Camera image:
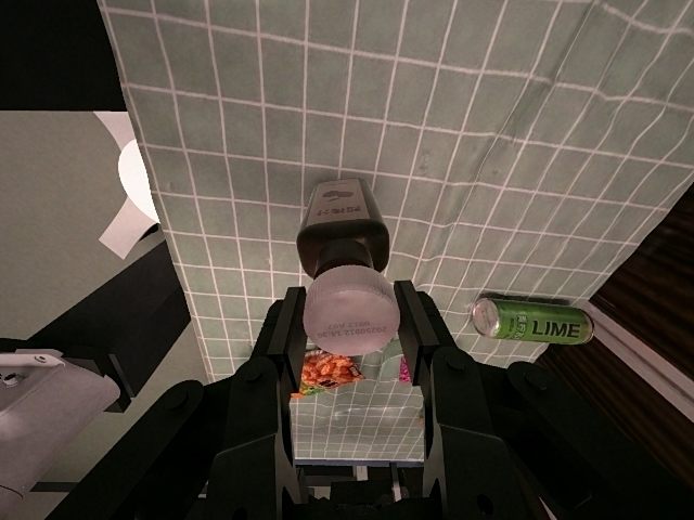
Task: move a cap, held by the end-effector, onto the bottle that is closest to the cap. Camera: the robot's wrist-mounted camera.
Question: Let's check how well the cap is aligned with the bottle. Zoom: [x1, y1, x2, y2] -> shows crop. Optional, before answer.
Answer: [280, 210, 410, 340]
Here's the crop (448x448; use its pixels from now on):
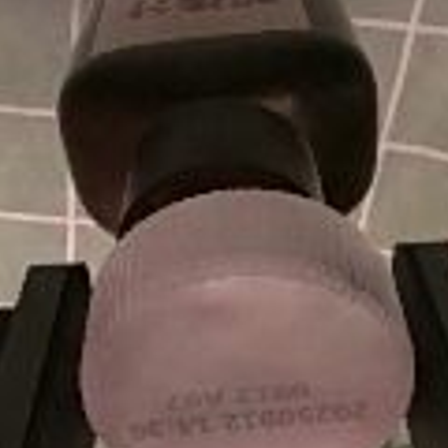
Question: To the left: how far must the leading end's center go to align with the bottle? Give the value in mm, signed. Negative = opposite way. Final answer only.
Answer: +2.4
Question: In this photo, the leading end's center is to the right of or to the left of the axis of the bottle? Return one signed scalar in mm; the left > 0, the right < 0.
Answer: -2.4
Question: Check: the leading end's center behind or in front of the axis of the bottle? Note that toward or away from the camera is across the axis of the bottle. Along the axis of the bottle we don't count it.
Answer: In front
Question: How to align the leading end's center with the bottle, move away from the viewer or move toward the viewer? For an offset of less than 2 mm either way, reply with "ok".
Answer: Away
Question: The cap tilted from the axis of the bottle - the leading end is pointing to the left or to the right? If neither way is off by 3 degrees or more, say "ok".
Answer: ok
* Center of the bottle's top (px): (224, 254)
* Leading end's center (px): (243, 313)
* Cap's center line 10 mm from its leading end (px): (246, 367)
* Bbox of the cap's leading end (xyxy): [91, 186, 395, 417]
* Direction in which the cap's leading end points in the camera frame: [-0.02, -0.53, 0.85]
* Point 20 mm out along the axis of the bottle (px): (227, 344)
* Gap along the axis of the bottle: 18.7 mm
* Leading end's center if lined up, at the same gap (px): (227, 337)
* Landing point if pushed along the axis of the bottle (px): (239, 232)
